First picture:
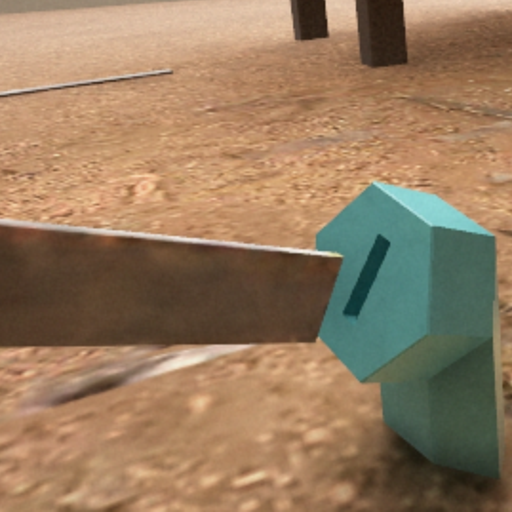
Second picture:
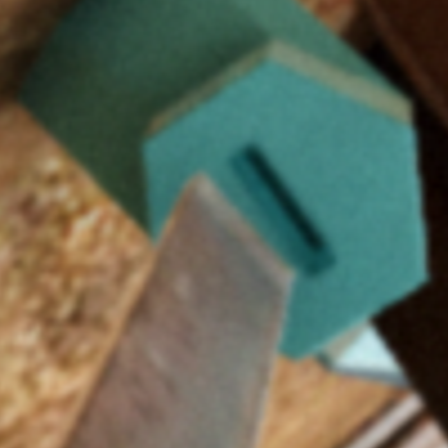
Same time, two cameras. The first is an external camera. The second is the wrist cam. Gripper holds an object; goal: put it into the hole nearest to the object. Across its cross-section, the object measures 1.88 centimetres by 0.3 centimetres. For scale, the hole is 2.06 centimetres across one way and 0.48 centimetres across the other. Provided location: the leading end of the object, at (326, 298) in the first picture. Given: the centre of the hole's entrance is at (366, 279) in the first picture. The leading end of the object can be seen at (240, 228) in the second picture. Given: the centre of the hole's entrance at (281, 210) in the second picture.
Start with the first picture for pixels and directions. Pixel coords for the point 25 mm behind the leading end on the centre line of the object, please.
(215, 293)

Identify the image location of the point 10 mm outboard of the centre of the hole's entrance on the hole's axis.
(330, 276)

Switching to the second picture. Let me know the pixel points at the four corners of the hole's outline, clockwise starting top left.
(224, 159), (252, 141), (338, 262), (310, 280)

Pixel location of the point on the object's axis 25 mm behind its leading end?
(226, 268)

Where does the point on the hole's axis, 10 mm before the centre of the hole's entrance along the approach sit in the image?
(278, 225)

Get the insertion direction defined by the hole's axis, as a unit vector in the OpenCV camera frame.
[0.24, -0.04, 0.97]

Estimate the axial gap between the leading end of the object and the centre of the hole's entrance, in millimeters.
12

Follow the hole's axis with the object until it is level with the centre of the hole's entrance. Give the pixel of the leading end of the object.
(245, 209)

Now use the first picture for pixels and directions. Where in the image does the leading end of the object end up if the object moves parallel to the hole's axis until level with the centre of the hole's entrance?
(371, 300)

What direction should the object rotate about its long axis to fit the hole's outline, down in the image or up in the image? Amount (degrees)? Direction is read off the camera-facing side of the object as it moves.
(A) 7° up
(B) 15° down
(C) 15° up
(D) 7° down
D

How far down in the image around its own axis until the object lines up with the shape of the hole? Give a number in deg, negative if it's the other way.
7

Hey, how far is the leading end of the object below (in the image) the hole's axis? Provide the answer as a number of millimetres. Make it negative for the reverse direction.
4

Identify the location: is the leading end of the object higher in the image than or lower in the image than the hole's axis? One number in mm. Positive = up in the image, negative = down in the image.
-4

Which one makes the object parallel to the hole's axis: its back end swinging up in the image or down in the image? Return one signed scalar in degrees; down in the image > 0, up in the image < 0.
-1

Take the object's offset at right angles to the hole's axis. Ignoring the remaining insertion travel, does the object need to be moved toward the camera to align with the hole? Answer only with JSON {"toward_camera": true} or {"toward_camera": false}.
{"toward_camera": false}

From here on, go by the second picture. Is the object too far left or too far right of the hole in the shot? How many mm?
Left, 5 mm

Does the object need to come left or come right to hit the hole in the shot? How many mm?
Right, 5 mm
